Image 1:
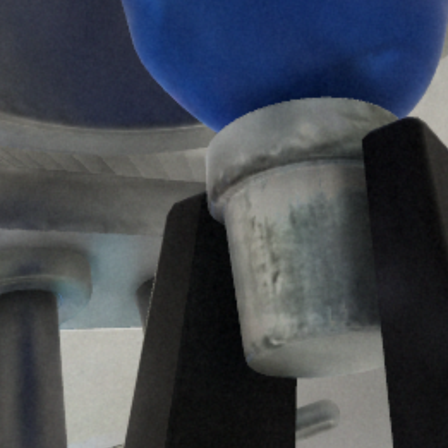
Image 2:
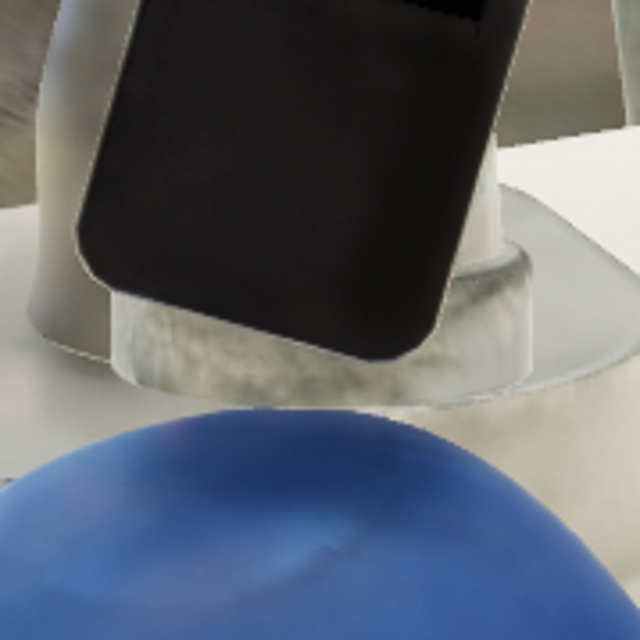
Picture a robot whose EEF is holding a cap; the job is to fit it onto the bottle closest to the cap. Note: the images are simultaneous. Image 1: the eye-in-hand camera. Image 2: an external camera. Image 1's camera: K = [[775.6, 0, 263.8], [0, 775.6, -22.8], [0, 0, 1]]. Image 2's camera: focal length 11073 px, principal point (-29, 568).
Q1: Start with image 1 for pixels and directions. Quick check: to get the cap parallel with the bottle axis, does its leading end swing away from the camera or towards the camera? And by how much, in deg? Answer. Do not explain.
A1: 1° away
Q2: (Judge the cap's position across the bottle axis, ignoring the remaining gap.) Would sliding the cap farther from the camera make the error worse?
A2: No
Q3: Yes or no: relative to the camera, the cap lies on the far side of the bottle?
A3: No
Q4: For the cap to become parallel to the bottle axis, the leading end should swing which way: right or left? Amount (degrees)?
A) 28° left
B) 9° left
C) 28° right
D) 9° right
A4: B
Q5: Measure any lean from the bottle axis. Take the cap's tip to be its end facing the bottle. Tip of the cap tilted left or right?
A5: Right
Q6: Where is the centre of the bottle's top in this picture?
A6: (326, 129)
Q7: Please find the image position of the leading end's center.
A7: (306, 148)
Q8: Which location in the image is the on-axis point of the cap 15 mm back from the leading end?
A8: (322, 268)
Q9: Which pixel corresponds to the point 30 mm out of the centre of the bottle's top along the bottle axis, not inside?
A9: (410, 369)
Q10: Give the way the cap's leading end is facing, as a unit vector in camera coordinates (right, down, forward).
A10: [-0.09, -0.76, 0.64]
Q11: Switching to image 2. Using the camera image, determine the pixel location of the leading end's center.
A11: (321, 371)
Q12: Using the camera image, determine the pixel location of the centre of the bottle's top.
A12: (263, 432)
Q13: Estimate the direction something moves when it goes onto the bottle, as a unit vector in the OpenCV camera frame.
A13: [0.06, 0.94, 0.35]
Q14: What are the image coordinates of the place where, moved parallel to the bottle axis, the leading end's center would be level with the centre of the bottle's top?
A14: (323, 418)
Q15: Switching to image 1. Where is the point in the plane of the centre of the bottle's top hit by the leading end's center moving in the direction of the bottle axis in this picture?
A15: (299, 128)
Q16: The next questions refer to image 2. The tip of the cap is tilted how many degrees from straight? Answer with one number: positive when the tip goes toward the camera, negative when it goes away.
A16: +9°
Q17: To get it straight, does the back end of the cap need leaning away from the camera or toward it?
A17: Toward the camera
